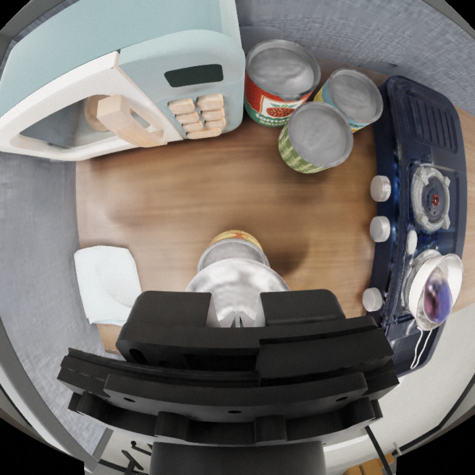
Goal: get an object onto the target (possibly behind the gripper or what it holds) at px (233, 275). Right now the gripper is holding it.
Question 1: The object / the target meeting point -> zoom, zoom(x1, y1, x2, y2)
zoom(90, 230, 310, 450)
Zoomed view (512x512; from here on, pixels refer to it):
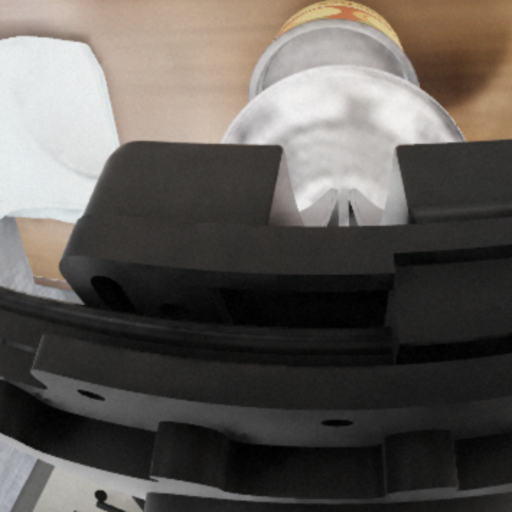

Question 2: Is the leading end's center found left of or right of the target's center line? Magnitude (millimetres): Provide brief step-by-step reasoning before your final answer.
Leading end at x=345, y=199, target at x=333, y=104
Gap along the axis ≈ 21.9 mm
Pushed straight on, it lands at x=345, y=171
Its miss has a component of 14.5 px right
Scale that way ≈ 2.63 px/mm
Offset = 14.5 / 2.63 = 5.5 mm
=> right, 5.5 mm

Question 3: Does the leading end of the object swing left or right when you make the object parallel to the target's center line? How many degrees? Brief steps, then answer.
Leading end at x=345, y=199
10 mm back along its center line: x=345, y=208
If it were straight, that would be at x=345, y=214
The difference has a component of 0.2 px right
At about 3.01 px/mm, that's 0.2 / 3.01 = 0.1 mm
Its back end leans asin(0.1 / 10) = 1° that way, so its leading end points left
=> right, 1 degree

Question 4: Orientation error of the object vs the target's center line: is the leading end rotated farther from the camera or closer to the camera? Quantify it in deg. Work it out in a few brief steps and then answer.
Leading end at x=345, y=199
10 mm back along its center line: x=345, y=208
If it were straight, that would be at x=345, y=214
The difference has a component of 5.9 px closer to the camera
At about 2.49 px/mm, that's 5.9 / 2.49 = 2.4 mm
Its back end leans asin(2.4 / 10) = 14° that way, so its leading end points farther from the camera
=> farther, 14 degrees

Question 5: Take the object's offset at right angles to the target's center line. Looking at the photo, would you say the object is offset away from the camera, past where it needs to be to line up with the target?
Yes
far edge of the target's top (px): x=331, y=181
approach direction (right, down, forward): [0.01, -0.17, 0.99]
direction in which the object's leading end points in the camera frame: [-0.01, 0.07, 1.00]
